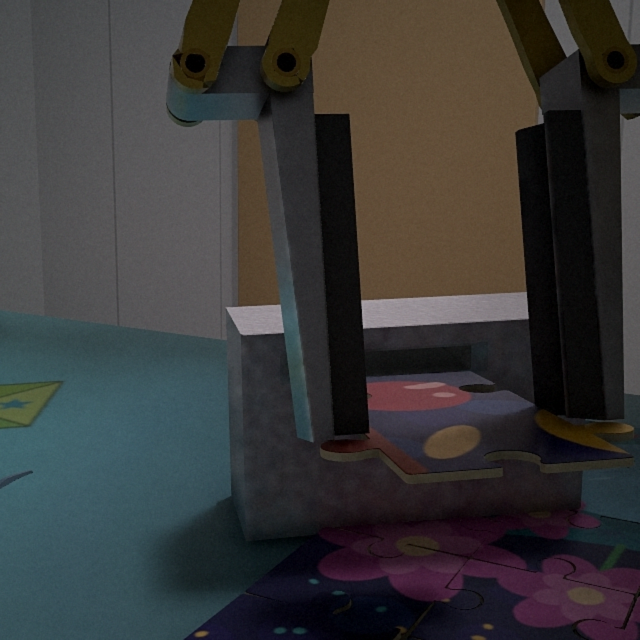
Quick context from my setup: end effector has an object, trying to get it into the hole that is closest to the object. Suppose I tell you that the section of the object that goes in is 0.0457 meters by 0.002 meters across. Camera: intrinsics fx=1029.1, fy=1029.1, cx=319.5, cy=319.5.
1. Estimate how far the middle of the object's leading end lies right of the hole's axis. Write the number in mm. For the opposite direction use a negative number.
-2.8
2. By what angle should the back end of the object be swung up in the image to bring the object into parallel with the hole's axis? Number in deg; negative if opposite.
-4.8
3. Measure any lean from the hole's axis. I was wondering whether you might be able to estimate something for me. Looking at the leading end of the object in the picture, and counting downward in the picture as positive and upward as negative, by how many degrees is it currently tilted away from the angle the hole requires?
+4.8°
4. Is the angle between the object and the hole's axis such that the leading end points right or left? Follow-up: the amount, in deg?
left, 0.7°
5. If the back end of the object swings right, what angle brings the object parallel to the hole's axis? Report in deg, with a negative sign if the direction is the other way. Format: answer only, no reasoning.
-0.7
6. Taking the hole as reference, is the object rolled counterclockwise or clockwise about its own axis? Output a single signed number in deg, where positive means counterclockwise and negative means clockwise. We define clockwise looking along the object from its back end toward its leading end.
-0.8
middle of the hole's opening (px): (386,362)
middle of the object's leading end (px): (390,379)
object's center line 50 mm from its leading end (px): (453,422)
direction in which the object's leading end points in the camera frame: [-0.21, -0.14, 0.97]
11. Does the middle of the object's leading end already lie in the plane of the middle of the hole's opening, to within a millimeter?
no
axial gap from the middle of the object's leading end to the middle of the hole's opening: 15.3 mm
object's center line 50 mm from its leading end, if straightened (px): (451,440)
